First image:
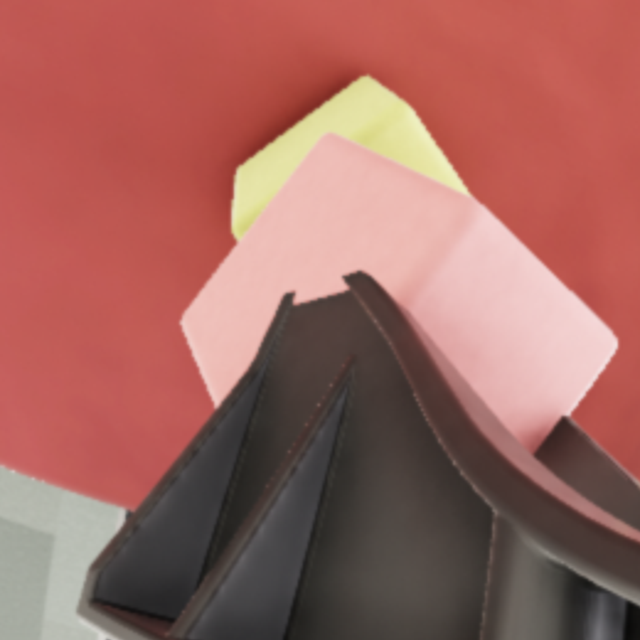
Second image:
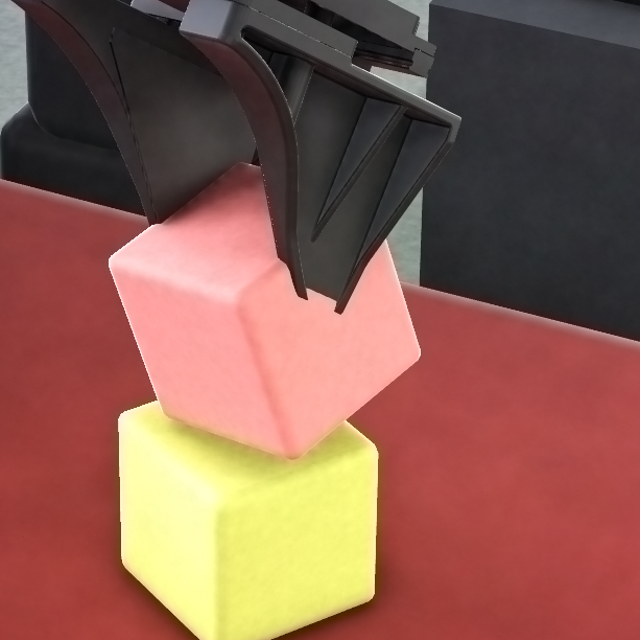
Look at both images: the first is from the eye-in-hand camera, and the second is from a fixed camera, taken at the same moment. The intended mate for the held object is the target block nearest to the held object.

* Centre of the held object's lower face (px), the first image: (336, 285)
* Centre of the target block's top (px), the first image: (380, 248)
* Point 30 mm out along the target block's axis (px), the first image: (404, 297)
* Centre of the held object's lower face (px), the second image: (293, 388)
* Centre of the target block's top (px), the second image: (247, 428)
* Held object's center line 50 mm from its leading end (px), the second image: (248, 255)
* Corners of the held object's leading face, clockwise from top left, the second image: (163, 418), (290, 317), (424, 358), (296, 464)
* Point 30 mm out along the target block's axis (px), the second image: (247, 347)
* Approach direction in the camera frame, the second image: [-0.03, 0.84, 0.54]
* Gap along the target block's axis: 12.3 mm
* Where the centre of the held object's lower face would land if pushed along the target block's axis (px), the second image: (292, 421)
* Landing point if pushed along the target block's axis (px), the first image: (330, 265)

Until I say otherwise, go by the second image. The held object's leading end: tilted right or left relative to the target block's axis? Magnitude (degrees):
Right, 16°

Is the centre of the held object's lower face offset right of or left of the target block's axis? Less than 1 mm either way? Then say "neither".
Right

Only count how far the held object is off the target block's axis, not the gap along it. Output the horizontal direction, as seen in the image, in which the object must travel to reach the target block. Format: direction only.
left

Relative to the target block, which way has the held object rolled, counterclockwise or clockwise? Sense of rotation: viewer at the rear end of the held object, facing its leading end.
Counterclockwise

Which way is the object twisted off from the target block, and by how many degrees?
Counterclockwise, 12°

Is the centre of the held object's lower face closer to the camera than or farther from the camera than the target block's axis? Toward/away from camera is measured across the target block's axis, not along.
Farther

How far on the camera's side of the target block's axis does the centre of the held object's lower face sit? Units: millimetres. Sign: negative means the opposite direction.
-3.9
